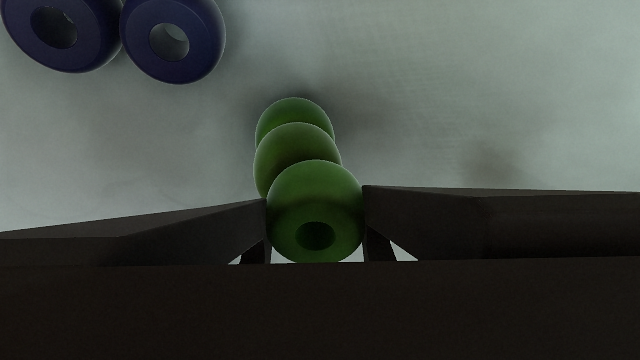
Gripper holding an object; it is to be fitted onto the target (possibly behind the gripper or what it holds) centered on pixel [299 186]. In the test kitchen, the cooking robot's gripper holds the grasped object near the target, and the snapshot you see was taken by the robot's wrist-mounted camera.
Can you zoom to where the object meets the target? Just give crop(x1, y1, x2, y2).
crop(250, 90, 440, 280)
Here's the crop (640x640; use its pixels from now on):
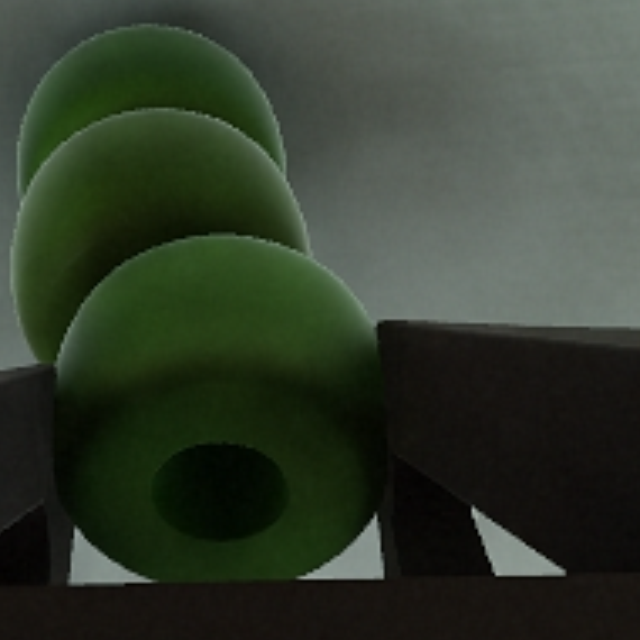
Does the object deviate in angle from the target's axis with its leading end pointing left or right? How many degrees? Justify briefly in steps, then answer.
Leading end at [223, 346]
10 mm back along its center line: [221, 421]
If it were straight, that would be at [234, 422]
The difference has a component of 13.2 px left
At about 12.03 px/mm, that's 13.2 / 12.03 = 1.1 mm
Its back end leans asin(1.1 / 10) = 6° that way, so its leading end points right
Answer: right, 6°
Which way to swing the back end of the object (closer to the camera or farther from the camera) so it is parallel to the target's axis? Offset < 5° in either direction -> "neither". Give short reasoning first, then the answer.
Leading end at [223, 346]
10 mm back along its center line: [221, 421]
If it were straight, that would be at [234, 422]
The difference has a component of 2.7 px closer to the camera
At about 8.78 px/mm, that's 2.7 / 8.78 = 0.3 mm
Its back end leans asin(0.3 / 10) = 2° that way, so its leading end points farther from the camera
Answer: neither
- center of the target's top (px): [167, 325]
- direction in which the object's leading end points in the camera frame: [0.01, -0.60, 0.80]
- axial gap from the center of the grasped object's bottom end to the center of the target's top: 3.5 mm
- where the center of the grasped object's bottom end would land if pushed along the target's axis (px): [219, 321]
